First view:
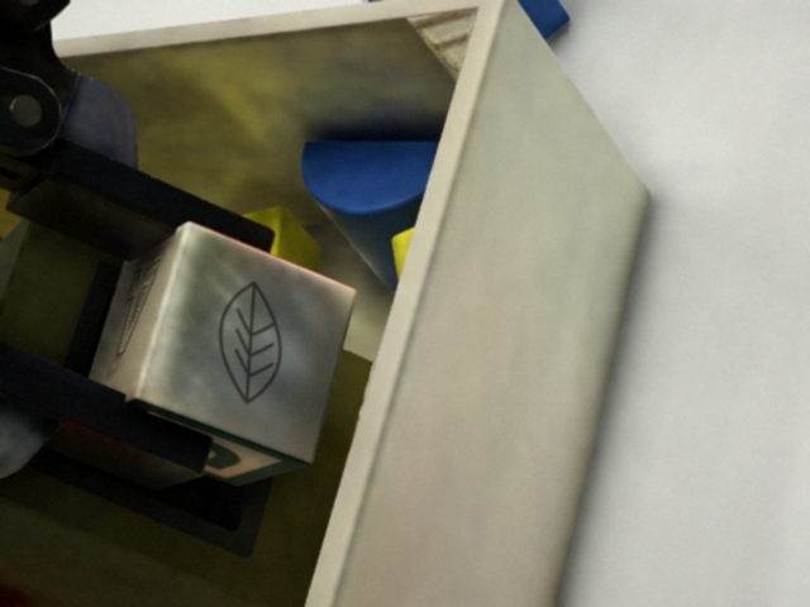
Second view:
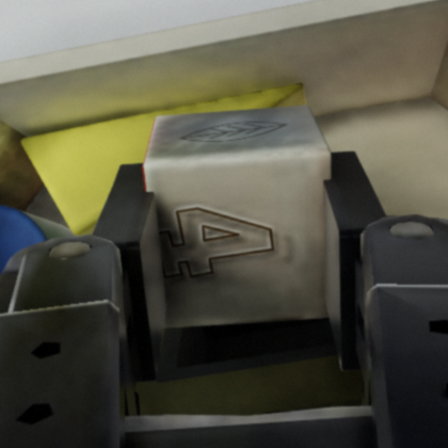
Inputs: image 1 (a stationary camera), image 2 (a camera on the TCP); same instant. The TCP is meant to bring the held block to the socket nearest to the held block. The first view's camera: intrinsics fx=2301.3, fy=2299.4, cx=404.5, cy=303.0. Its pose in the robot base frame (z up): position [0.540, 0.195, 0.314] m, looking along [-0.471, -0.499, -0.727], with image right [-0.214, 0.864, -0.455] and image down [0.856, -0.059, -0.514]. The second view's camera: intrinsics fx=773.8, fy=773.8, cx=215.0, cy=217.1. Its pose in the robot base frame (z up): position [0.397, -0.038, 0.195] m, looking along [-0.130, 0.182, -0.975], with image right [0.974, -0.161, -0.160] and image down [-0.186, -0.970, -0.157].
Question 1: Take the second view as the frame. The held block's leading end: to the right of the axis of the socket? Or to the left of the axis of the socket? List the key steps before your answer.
Leading end at (242, 285), socket at (265, 305)
Gap along the axis ≈ 6.6 mm
Pushed straight in, it lands at (250, 315)
Its miss has a component of 17.5 px to the left
Scale that way ≈ 5.25 px/mm
Offset = 17.5 / 5.25 = 3.3 mm
Answer: left
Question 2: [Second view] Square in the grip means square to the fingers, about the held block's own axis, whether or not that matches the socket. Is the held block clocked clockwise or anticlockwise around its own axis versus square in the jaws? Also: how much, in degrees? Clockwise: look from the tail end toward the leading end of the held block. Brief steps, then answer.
Across its leading end, its midline runs from (163, 290) to (322, 280)
Square in the fingers, that would run from (164, 289) to (322, 280)
So it's rolled about 1° anticlockwise
Answer: anticlockwise, 1 degree
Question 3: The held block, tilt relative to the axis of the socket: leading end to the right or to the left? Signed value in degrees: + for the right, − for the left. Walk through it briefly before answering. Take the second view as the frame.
Leading end at (242, 285)
20 mm back along its center line: (236, 183)
If it were straight, that would be at (219, 187)
The difference has a component of 17.6 px to the right
At about 5.68 px/mm, that's 17.6 / 5.68 = 3.1 mm
Its tail end leans asin(3.1 / 20) = 9° that way, so its leading end points to the left
Answer: -9
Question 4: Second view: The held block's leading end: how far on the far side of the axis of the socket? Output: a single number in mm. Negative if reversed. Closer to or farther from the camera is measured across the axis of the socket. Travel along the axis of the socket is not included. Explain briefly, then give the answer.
The second view: leading end at (242, 285), socket at (265, 305)
The first view: leading end at (180, 373), socket at (174, 408)
Let g be the gap along the axis, d the offset away from the second view's camera, and s the offset to the right in the second view
s ≈ -3.3 mm
In the second view it looks 4.6 mm out along the axis: 0.87 g + 0.5 d + 0.01 s = 4.6
In the first view it looks -3.9 mm across the axis (down is positive): 0.77 d + 0.63 s = -3.9
Solving: g = 6.7 mm, d = -2.4 mm
Answer: -2.4
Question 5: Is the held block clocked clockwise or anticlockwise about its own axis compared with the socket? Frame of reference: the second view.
anticlockwise
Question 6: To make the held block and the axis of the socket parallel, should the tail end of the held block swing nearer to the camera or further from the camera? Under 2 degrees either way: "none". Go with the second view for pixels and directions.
none
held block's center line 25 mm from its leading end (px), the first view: (241, 347)
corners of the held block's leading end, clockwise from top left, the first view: (122, 258), (283, 322), (237, 488), (71, 427)
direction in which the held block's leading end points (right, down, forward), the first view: [-0.46, 0.19, 0.87]
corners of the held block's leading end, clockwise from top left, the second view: (167, 257), (312, 247), (334, 319), (159, 331)
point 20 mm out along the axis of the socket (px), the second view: (244, 211)
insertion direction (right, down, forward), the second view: [0.22, 0.90, 0.38]
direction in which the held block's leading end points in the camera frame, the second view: [0.07, 0.93, 0.37]
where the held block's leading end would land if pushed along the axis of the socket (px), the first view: (164, 385)
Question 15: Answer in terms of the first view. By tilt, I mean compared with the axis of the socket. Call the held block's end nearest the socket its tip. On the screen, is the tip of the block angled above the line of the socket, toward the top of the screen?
Yes
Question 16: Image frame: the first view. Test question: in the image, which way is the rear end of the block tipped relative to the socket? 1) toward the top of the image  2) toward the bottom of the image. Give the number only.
2
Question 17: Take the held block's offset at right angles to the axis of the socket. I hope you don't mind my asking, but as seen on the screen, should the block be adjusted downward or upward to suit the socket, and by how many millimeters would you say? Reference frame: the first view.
Downward, 3.6 mm
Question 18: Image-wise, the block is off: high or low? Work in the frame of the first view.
High
